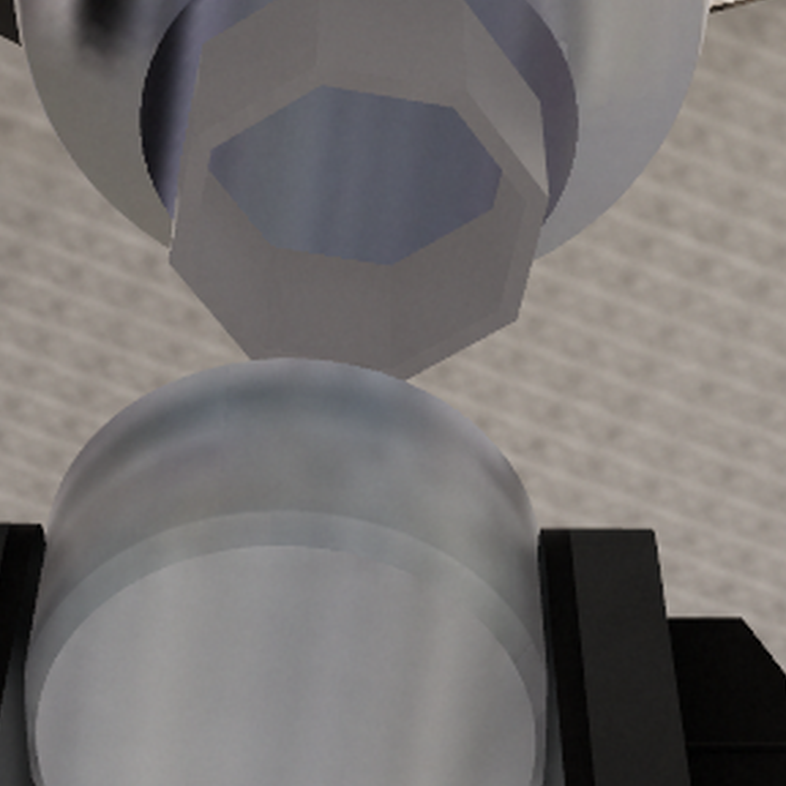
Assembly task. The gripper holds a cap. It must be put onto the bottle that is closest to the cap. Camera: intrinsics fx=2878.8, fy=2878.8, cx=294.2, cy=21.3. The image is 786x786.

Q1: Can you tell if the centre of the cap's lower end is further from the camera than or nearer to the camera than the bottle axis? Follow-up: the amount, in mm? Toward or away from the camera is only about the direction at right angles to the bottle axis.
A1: 11.7 mm further
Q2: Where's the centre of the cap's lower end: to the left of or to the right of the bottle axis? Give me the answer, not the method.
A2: Left
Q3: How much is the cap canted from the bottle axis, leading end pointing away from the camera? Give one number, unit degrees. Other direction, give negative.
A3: 1
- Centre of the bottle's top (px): [355, 230]
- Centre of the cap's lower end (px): [292, 564]
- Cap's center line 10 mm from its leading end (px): [288, 670]
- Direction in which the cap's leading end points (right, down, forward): [0.03, -0.47, 0.88]
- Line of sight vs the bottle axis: 33°
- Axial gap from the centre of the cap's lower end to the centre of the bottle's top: 20.8 mm
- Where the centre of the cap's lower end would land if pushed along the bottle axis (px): [302, 371]
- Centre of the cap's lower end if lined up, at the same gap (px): [351, 415]
